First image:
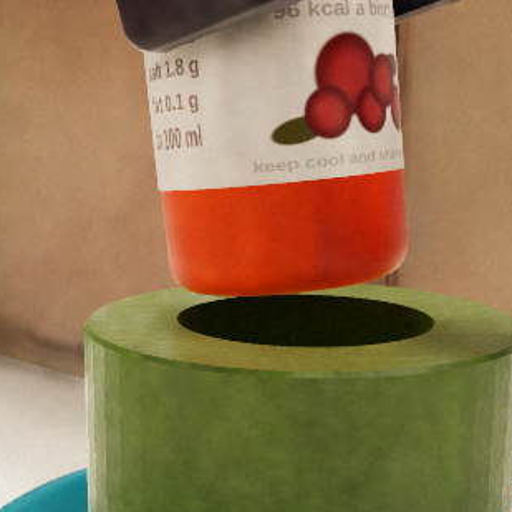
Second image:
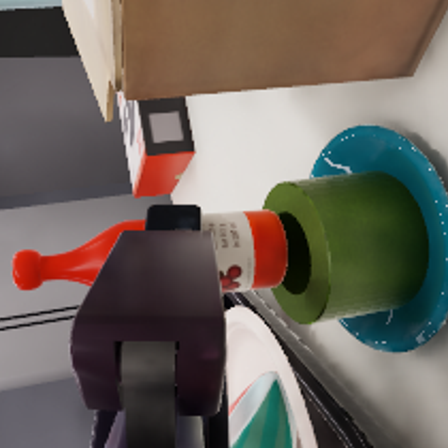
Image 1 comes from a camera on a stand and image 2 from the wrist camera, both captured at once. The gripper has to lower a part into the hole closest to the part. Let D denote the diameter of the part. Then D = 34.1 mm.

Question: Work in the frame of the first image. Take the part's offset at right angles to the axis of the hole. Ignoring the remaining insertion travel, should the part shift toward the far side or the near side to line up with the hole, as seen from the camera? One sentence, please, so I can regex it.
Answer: It should shift toward the near side.
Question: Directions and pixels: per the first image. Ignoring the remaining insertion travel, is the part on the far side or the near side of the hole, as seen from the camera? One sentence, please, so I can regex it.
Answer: It is on the far side.
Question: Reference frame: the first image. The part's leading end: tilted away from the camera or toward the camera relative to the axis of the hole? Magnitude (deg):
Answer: Toward, 2 deg
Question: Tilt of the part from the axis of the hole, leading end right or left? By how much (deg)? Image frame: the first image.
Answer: Right, 6 deg
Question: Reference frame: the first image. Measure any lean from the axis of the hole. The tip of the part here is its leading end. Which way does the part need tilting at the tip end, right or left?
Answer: Left
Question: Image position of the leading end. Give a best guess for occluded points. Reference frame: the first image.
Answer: (290, 281)
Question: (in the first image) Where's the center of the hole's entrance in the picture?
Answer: (305, 317)
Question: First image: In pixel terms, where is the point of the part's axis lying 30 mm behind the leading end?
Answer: (270, 64)
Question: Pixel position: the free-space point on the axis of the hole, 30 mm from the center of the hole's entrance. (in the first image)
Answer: (309, 98)
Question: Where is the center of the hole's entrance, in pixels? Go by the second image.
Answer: (288, 253)
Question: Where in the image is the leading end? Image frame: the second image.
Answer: (275, 247)
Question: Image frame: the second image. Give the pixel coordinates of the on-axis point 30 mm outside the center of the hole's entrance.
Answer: (222, 263)
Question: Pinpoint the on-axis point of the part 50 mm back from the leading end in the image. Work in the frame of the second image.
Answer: (160, 258)
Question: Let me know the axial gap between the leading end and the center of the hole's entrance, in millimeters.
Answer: 4.7 mm
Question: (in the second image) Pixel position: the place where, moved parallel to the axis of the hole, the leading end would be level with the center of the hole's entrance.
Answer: (286, 246)
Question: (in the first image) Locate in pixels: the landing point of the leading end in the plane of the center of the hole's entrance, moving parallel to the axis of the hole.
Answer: (289, 313)
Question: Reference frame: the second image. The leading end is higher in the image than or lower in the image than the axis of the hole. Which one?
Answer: Higher
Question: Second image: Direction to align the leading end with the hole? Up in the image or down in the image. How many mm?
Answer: Down, 3.3 mm
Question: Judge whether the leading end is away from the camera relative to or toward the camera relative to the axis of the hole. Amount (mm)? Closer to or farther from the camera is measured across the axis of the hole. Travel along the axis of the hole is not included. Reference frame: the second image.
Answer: Away, 1.5 mm
